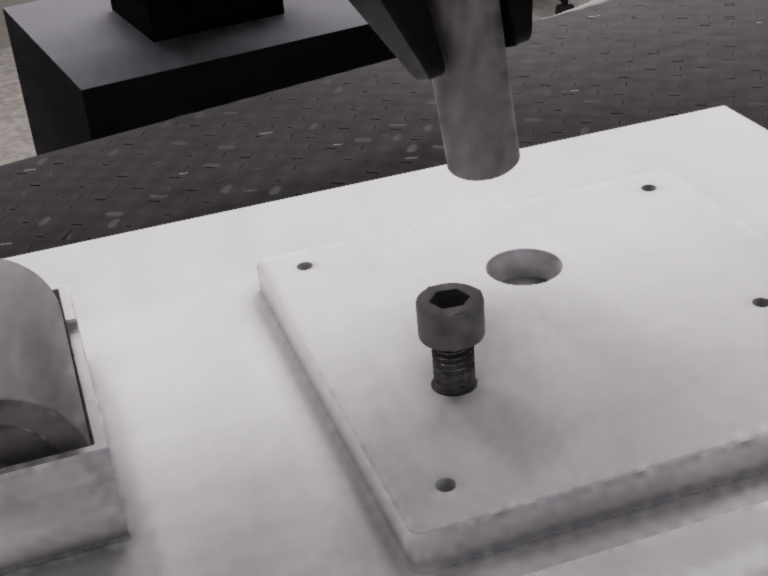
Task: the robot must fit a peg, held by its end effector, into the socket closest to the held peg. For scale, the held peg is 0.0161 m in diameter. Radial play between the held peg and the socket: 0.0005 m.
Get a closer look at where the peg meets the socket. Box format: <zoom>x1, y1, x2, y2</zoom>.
<zoom>320, 0, 720, 400</zoom>
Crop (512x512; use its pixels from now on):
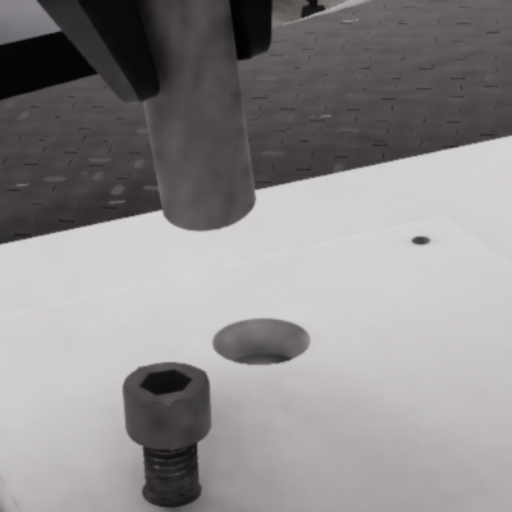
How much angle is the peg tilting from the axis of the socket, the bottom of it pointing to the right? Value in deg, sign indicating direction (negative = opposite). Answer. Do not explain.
5
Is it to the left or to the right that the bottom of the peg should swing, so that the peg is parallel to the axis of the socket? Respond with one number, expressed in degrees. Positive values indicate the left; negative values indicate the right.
5
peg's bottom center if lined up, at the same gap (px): (257, 209)
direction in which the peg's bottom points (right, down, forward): [0.18, 0.77, 0.61]
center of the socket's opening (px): (261, 340)
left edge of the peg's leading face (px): (163, 212)
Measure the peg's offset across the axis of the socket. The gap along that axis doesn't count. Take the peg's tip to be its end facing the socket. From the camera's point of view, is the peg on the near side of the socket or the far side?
The far side.
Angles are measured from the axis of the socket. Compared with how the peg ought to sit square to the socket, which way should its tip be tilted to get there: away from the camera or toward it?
Toward it
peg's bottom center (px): (209, 206)
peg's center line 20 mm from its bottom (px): (193, 104)
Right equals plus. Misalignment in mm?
-8.1 mm
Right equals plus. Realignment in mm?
8.1 mm
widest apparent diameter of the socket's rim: 97 px
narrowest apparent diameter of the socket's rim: 46 px
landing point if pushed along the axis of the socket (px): (215, 336)
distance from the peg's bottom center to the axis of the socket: 8.5 mm
